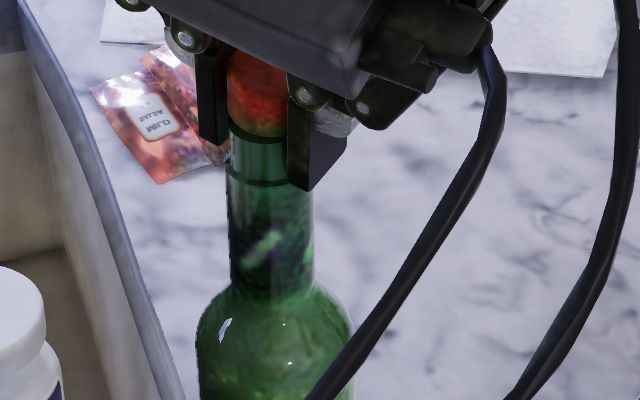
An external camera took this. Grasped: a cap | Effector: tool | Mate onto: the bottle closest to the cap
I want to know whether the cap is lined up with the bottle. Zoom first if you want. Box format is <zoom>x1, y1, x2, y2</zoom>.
<zoom>180, 0, 360, 180</zoom>
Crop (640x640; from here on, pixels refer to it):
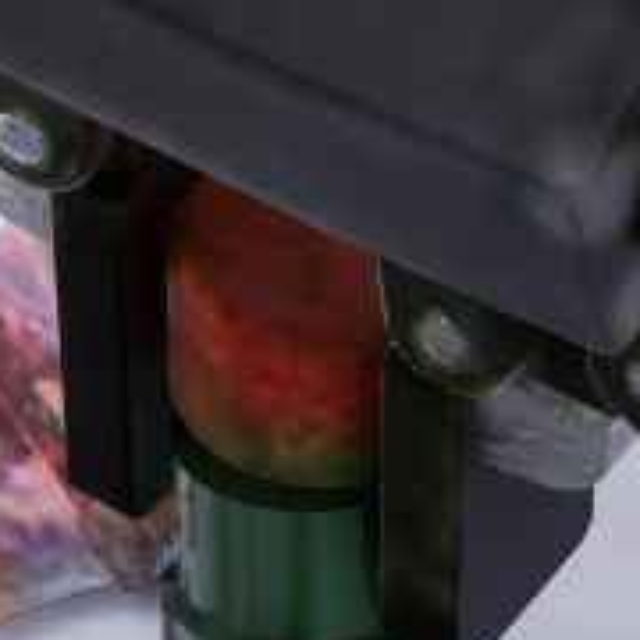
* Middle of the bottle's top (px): (311, 428)
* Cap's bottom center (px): (331, 371)
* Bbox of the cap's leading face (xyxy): [168, 254, 493, 491]
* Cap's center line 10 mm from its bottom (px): (330, 283)
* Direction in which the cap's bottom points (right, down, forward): [-0.01, 0.66, 0.75]
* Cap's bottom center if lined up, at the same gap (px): (309, 386)
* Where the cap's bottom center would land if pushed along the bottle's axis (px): (332, 413)
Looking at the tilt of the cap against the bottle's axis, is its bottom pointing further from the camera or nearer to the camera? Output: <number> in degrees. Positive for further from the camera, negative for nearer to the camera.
11.7
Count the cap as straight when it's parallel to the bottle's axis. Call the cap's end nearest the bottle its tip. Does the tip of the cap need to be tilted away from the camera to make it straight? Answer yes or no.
no
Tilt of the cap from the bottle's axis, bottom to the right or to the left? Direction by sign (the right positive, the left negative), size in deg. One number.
-1.0
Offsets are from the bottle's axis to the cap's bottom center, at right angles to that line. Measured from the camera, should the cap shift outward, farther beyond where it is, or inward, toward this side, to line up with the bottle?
Inward
